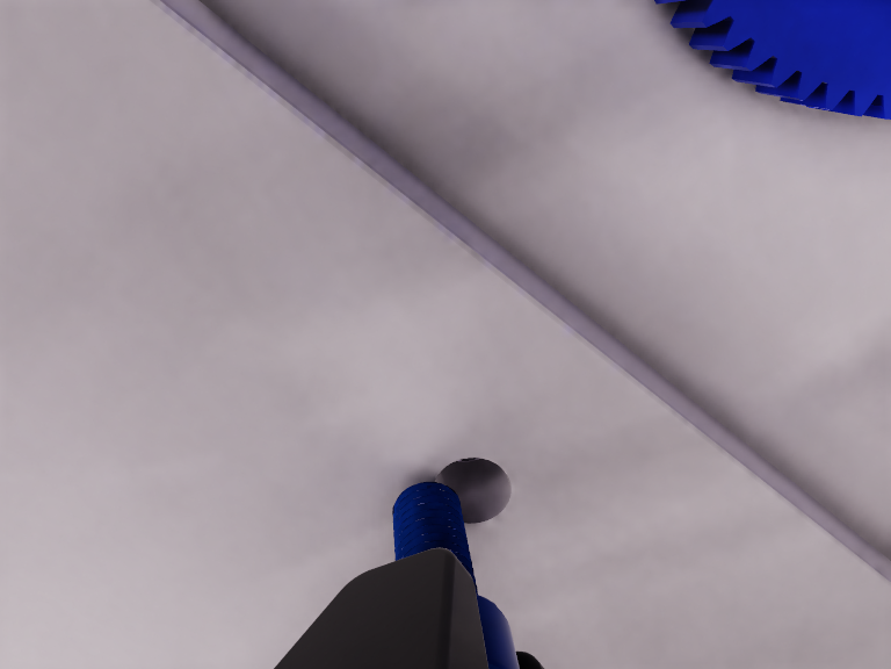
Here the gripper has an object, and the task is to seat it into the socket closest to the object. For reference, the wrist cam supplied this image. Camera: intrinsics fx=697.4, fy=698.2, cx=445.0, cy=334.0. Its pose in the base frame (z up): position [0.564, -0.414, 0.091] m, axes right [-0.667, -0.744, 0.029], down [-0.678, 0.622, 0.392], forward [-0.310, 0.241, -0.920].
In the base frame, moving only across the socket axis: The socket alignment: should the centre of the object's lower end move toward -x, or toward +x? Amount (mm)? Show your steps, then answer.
Move to the right ≈ 5.5 mm, along [-0.63, -0.78, 0.00]
Move further from the camera ≈ -0.9 mm, along [-0.78, 0.63, 0.00]
x: 5.5 × -0.63 + -0.9 × -0.78 = -2.8 mm
Answer: -x, 2.8 mm
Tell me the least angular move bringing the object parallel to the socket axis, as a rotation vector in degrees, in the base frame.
[-3, 2, 0]
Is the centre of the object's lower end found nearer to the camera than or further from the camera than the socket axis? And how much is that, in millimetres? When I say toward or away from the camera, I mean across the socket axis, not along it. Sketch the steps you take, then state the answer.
Leading end at [426, 507], socket at [472, 492]
Gap along the axis ≈ 1.3 mm
Pushed straight in, it lands at [426, 501]
Its miss has a component of 6.0 px further from the camera
Scale that way ≈ 6.89 px/mm
Offset = 6.0 / 6.89 = 0.9 mm
Answer: further, 0.9 mm
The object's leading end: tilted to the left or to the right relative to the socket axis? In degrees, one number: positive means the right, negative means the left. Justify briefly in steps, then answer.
Leading end at [426, 507]
10 mm back along its center line: [433, 565]
If it were straight, that would be at [427, 566]
The difference has a component of 6.2 px to the right
At about 9.46 px/mm, that's 6.2 / 9.46 = 0.7 mm
Its tail end leans asin(0.7 / 10) = 4° that way, so its leading end points to the left
Answer: -4
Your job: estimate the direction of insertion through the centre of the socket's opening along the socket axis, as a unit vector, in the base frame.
[0.00, 0.00, -1.00]
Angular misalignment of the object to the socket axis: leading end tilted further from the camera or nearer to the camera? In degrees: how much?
0 degrees
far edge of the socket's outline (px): [473, 523]
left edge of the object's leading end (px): [391, 511]
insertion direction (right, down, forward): [-0.03, -0.39, 0.92]
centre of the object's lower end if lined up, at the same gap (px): [472, 498]
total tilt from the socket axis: 4 degrees
